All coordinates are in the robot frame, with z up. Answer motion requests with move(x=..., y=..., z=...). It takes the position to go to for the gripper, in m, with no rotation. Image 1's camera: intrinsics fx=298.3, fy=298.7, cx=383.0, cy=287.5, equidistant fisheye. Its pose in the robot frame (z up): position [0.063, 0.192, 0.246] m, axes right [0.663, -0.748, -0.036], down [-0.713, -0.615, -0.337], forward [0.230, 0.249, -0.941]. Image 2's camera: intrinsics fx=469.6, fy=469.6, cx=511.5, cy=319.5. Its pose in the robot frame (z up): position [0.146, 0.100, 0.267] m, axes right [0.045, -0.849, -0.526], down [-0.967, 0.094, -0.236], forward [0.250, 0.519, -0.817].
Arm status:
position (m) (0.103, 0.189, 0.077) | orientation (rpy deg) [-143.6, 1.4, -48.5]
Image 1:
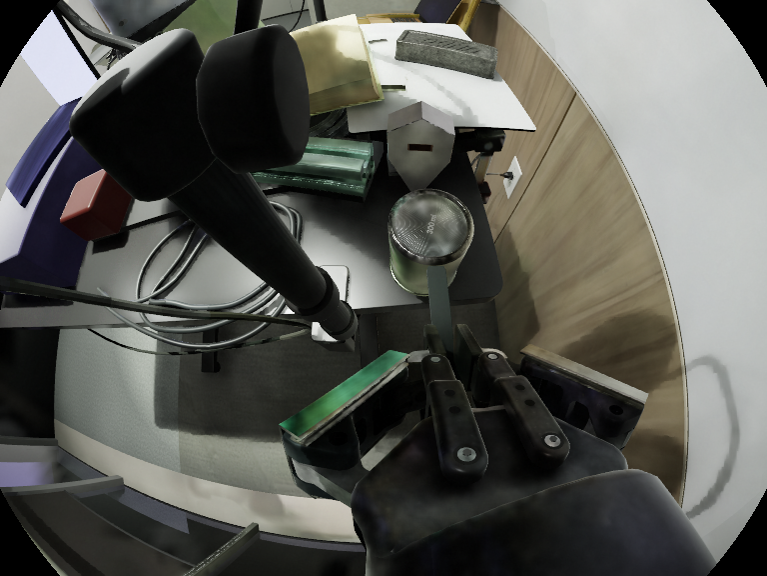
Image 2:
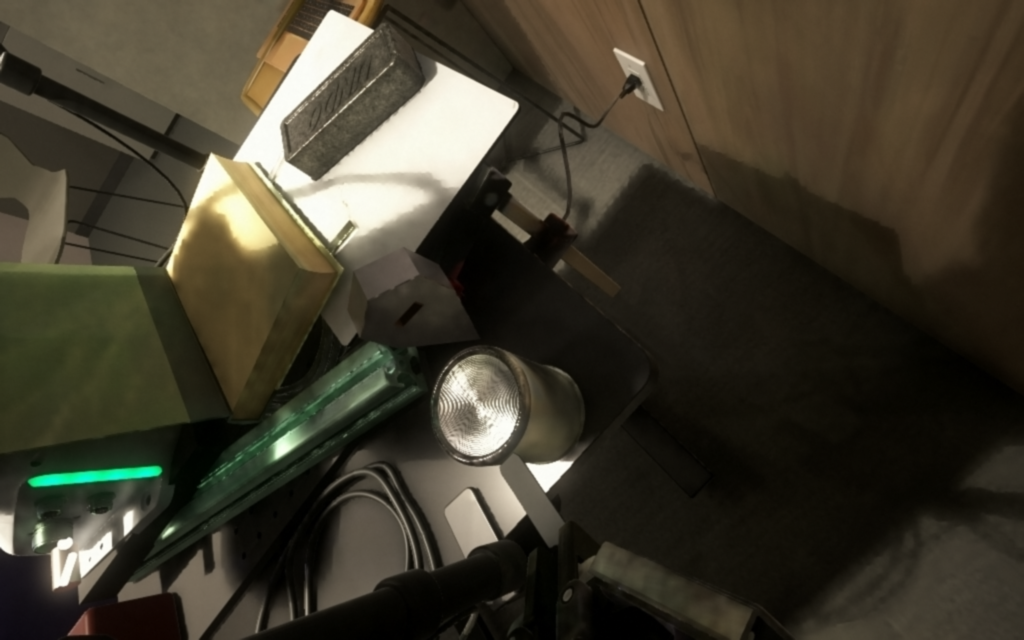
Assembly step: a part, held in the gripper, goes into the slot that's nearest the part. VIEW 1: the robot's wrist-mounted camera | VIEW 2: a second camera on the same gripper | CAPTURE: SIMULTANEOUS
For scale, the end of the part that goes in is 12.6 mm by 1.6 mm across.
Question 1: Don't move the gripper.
move(x=0.103, y=0.189, z=0.077)
